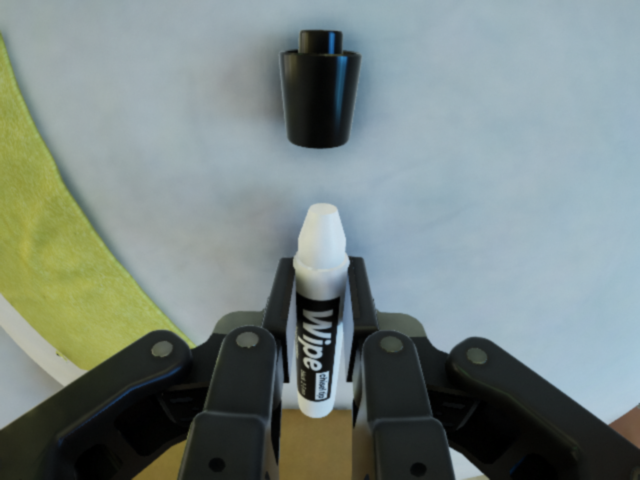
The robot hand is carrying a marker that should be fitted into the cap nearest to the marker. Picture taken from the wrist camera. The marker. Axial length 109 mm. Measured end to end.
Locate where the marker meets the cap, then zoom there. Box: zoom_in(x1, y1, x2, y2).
zoom_in(190, 90, 470, 370)
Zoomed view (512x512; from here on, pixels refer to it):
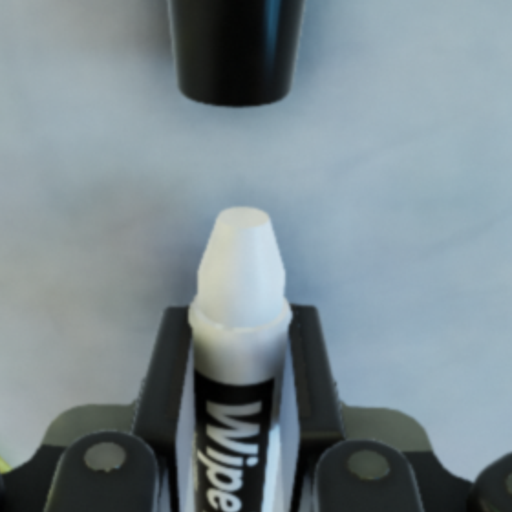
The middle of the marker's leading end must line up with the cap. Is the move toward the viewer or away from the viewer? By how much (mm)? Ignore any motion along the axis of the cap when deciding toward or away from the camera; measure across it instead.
away, 3.1 mm
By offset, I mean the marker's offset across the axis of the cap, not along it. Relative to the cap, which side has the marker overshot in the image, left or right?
Right
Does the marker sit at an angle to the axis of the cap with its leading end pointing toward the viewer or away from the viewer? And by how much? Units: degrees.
away, 9.6°
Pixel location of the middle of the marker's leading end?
(243, 217)
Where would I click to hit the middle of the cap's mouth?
(234, 86)
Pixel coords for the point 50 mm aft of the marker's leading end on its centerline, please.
(235, 439)
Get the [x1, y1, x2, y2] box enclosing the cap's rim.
[183, 70, 285, 105]
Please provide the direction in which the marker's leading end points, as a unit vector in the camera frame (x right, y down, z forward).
[0.03, -0.87, -0.50]
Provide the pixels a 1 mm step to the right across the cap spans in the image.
7.0
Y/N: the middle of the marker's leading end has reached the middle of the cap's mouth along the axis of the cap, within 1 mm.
no
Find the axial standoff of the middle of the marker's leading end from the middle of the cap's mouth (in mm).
20.5 mm
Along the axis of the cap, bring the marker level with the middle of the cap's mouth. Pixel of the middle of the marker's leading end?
(248, 94)
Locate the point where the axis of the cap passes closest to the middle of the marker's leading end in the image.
(231, 205)
